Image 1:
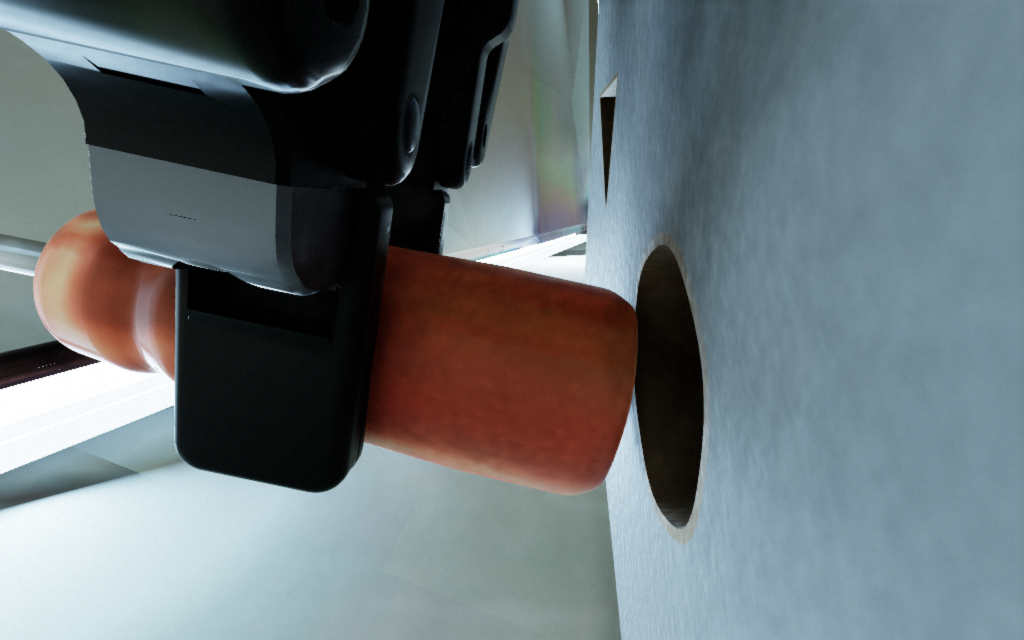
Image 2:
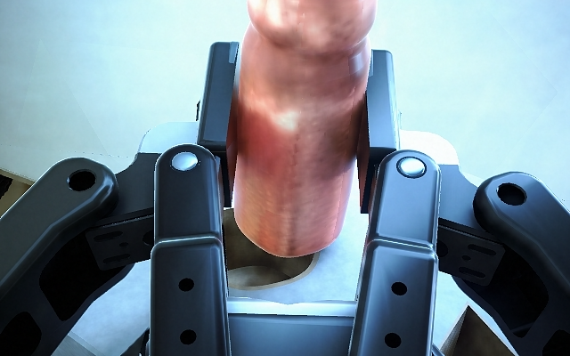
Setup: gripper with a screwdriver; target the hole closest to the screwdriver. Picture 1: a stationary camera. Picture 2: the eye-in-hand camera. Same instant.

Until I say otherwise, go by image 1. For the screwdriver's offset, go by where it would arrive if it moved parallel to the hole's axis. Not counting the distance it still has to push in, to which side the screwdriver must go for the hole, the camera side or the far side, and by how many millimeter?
To the camera side, 12 mm.
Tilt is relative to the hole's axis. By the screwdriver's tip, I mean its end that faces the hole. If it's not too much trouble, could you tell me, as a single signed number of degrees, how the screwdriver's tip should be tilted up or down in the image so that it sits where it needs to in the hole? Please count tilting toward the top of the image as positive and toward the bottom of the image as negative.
+14°
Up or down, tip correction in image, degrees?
Up 14°
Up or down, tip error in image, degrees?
Down 14°
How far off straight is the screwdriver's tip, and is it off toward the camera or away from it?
5°, away from the camera
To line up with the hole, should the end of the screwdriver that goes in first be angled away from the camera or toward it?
toward
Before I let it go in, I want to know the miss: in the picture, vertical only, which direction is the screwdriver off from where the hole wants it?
Down
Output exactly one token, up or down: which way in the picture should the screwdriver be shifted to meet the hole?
up
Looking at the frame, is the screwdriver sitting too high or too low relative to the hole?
Too low
